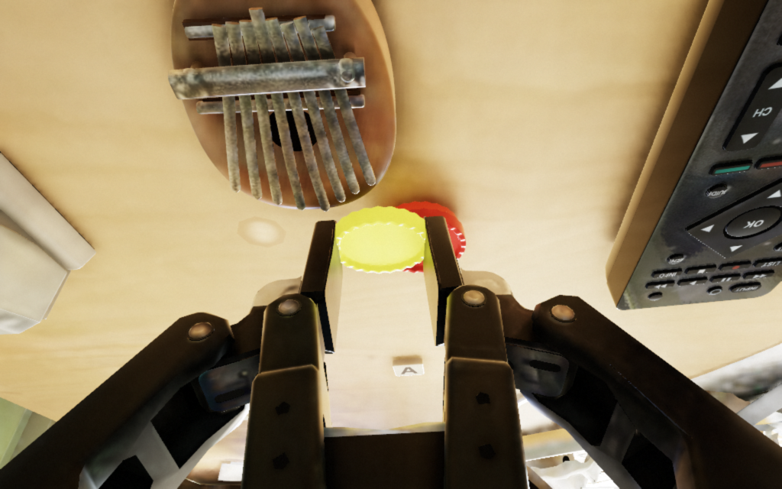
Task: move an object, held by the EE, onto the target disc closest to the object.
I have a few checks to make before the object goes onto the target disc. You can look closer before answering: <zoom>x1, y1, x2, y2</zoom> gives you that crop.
<zoom>250, 70, 540, 360</zoom>
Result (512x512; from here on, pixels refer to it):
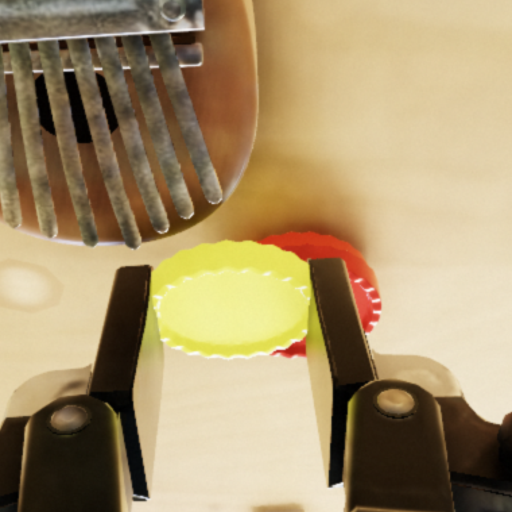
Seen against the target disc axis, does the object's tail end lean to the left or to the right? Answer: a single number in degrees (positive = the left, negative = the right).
-1
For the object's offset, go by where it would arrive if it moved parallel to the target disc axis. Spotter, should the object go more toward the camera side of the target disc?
No
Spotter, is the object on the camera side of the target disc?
Yes
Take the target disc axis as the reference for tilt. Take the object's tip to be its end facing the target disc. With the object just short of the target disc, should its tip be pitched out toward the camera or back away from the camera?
Back away from the camera
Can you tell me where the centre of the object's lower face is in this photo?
(232, 290)
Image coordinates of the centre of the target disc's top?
(304, 316)
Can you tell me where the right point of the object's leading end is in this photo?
(318, 285)
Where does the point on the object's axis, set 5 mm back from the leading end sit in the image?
(232, 313)
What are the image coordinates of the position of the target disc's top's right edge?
(382, 312)
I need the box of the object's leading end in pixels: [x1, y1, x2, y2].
[145, 238, 317, 333]
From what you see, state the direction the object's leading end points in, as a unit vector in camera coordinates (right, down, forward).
[-0.04, -0.85, 0.52]
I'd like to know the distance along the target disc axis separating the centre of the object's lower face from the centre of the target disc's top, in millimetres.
5.0 mm
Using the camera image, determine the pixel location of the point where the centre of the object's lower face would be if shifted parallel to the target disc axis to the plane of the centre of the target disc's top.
(231, 269)
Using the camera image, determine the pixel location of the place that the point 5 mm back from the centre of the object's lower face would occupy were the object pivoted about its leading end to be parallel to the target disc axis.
(232, 312)
